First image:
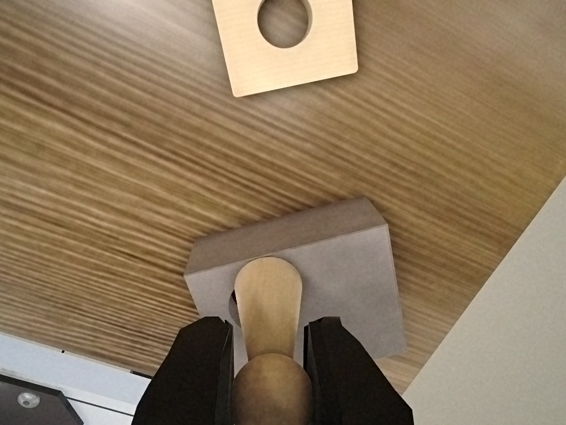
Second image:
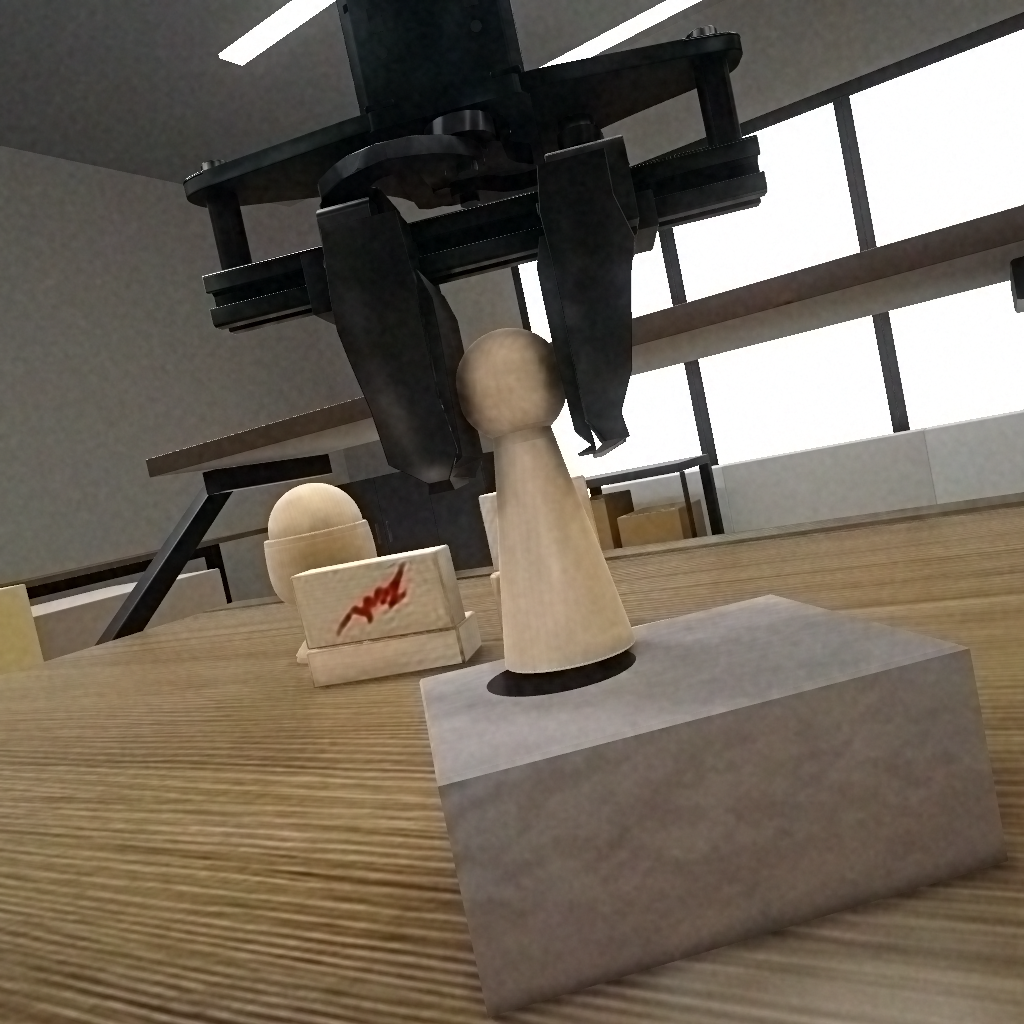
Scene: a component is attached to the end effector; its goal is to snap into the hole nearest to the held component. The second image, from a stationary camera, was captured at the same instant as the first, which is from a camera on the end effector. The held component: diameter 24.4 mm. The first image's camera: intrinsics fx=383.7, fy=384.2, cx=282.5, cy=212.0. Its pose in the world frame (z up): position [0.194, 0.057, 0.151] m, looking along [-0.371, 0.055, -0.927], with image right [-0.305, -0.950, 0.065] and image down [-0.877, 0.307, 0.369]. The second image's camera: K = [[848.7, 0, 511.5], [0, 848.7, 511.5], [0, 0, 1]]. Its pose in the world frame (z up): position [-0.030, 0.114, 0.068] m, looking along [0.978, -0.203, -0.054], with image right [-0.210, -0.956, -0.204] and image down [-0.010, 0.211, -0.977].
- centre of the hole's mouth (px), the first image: (264, 305)
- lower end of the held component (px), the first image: (268, 286)
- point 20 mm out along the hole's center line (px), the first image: (265, 342)
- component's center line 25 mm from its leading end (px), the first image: (269, 331)
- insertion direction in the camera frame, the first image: [-0.07, -0.37, 0.93]
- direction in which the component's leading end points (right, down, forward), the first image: [-0.05, -0.36, 0.93]
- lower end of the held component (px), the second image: (570, 653)
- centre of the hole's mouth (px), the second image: (560, 671)
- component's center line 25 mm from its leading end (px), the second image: (541, 520)
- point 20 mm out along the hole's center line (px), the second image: (537, 559)
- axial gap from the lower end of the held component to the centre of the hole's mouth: 0.8 mm
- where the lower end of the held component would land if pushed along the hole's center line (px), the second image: (571, 657)
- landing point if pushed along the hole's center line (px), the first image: (268, 285)

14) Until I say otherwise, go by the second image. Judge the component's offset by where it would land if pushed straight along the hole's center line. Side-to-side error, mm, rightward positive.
2.3 mm

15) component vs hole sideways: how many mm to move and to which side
2.3 mm, left

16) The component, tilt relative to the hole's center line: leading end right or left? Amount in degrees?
1° right

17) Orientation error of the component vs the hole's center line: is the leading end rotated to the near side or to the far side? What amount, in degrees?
1° to the near side

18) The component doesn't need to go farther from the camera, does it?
No, it doesn't.

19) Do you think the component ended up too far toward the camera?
No

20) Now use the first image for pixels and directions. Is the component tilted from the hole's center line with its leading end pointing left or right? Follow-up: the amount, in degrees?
1° right
